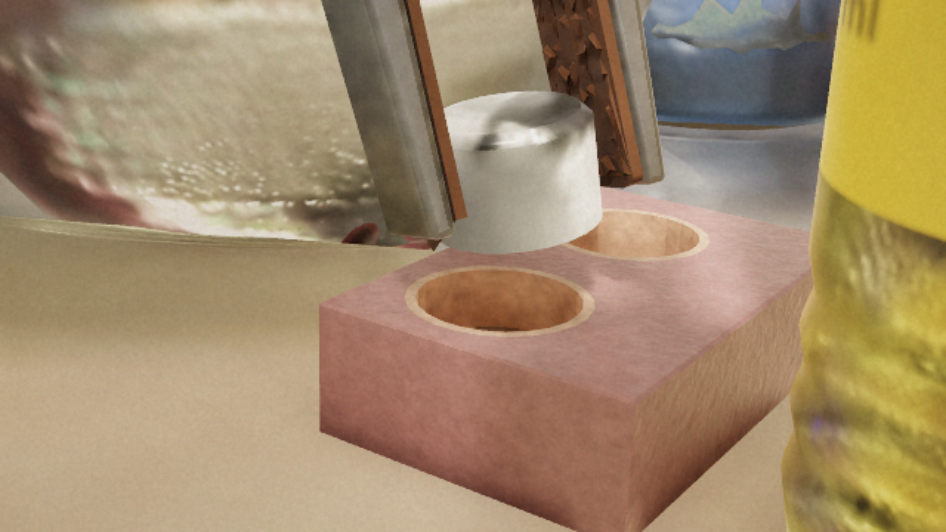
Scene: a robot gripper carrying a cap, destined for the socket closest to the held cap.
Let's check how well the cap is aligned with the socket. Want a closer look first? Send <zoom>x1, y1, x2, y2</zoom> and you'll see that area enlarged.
<zoom>330, 20, 740, 430</zoom>
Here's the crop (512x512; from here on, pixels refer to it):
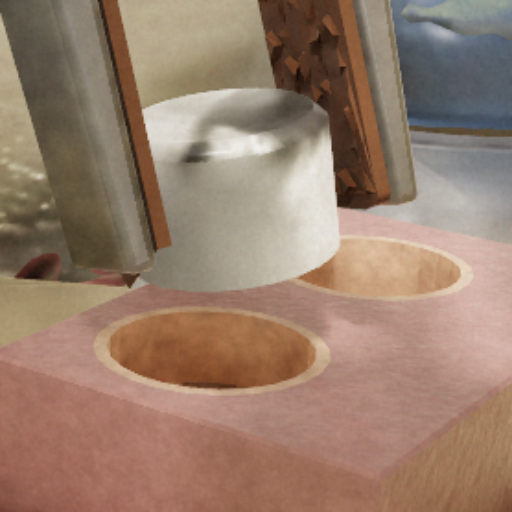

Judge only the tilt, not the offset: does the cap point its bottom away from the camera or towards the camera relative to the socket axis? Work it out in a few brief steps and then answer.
Bottom at [234, 250]
20 mm back along its center line: [218, 114]
If it were straight, that would be at [241, 111]
The difference has a component of 1.5 px towards the camera
At about 1.63 px/mm, that's 1.5 / 1.63 = 0.9 mm
Its rear end leans asin(0.9 / 20) = 3° that way, so its bottom points away from the camera
Answer: away

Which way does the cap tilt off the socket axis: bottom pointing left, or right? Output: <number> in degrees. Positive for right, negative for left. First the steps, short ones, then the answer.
Bottom at [234, 250]
20 mm back along its center line: [218, 114]
If it were straight, that would be at [241, 111]
The difference has a component of 23.0 px left
At about 7.28 px/mm, that's 23.0 / 7.28 = 3.2 mm
Its rear end leans asin(3.2 / 20) = 9° that way, so its bottom points right
Answer: 9

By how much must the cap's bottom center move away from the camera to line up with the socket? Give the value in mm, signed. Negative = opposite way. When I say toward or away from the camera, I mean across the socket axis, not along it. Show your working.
Bottom at [234, 250], socket at [211, 347]
Gap along the axis ≈ 15.8 mm
Pushed straight in, it lands at [229, 354]
Its miss has a component of 5.6 px towards the camera
Scale that way ≈ 2.53 px/mm
Offset = 5.6 / 2.53 = 2.2 mm
Answer: 2.2

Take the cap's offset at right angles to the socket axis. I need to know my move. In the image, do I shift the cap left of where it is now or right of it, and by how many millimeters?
Left of it, 2.6 mm

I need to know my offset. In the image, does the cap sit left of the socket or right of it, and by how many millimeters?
Right of it, 2.6 mm

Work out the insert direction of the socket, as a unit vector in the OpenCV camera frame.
[-0.04, 0.94, 0.34]

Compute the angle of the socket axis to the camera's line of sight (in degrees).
68°

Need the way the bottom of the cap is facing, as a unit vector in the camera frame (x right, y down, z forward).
[0.12, 0.92, 0.38]

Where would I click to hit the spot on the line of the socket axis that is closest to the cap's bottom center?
[216, 245]
